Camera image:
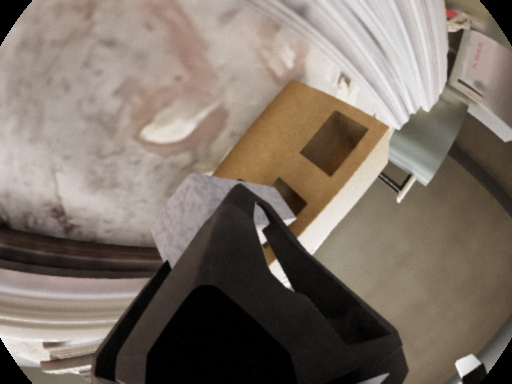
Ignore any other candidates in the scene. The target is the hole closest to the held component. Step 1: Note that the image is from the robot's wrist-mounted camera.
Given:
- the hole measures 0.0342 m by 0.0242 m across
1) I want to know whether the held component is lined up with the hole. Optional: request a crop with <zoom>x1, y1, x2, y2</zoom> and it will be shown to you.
<zoom>150, 120, 340, 310</zoom>
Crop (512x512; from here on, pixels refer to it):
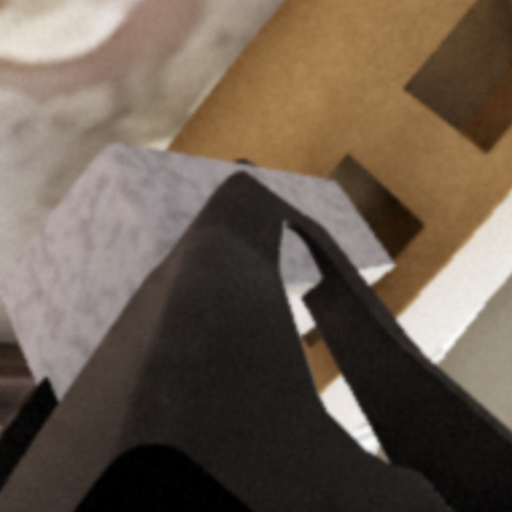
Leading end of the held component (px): (310, 267)
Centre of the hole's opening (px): (330, 249)
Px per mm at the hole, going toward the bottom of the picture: 4.8
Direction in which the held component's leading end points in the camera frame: [0.50, 0.05, 0.86]
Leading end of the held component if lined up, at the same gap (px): (317, 245)
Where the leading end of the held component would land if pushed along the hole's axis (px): (323, 270)

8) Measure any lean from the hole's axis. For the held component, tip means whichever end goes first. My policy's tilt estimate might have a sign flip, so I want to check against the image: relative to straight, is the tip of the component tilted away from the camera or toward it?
The tip is tilted away from the camera.

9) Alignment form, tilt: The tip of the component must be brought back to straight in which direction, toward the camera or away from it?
The tip must be brought back 5.9° toward the camera.

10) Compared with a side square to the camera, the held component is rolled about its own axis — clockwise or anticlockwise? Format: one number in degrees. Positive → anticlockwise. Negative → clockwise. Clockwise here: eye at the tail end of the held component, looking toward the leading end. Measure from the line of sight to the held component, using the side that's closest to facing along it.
28.0

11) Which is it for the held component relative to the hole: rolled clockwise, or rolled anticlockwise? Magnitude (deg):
11.7° clockwise

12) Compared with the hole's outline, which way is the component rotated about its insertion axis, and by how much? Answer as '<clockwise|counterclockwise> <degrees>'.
clockwise 11.7

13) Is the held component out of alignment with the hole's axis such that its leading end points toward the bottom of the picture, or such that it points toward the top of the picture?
Up

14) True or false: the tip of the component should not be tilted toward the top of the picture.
True
